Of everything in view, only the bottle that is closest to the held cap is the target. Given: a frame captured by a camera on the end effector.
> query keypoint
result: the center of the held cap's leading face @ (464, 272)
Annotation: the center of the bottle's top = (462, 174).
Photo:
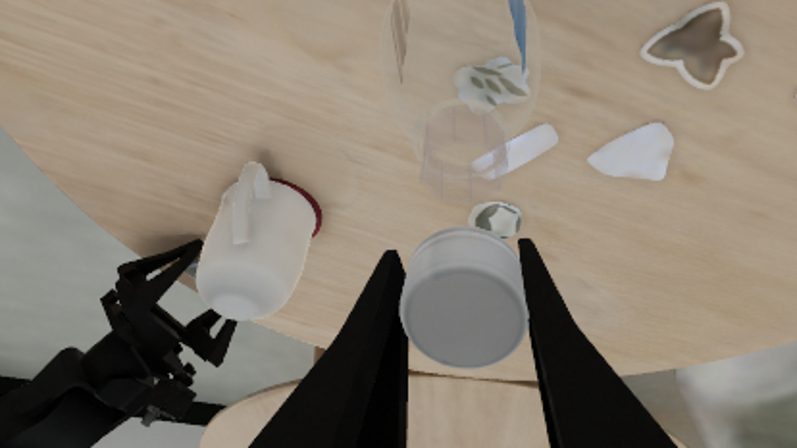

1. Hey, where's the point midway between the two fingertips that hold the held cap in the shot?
(459, 257)

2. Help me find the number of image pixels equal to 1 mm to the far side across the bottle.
2.4

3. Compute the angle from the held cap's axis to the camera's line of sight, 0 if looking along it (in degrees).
33°

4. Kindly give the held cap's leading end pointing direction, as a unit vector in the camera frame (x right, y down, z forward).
[0.13, -0.35, 0.93]

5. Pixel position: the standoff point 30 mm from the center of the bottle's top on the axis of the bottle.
(465, 252)

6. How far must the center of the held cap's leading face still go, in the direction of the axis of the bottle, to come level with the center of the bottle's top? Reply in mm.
24.8 mm

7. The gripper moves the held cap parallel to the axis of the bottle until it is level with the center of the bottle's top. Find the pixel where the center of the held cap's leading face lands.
(463, 209)

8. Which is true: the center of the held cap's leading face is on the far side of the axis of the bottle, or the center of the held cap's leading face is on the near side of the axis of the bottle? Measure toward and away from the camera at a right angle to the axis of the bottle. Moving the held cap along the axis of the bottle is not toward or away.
Far side

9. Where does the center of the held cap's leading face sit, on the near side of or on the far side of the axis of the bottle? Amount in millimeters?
Far side, 15.3 mm

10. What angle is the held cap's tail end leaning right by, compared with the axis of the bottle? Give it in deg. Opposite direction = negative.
-2

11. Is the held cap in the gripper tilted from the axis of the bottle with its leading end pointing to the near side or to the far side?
Far side

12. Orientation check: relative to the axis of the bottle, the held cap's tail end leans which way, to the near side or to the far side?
Near side
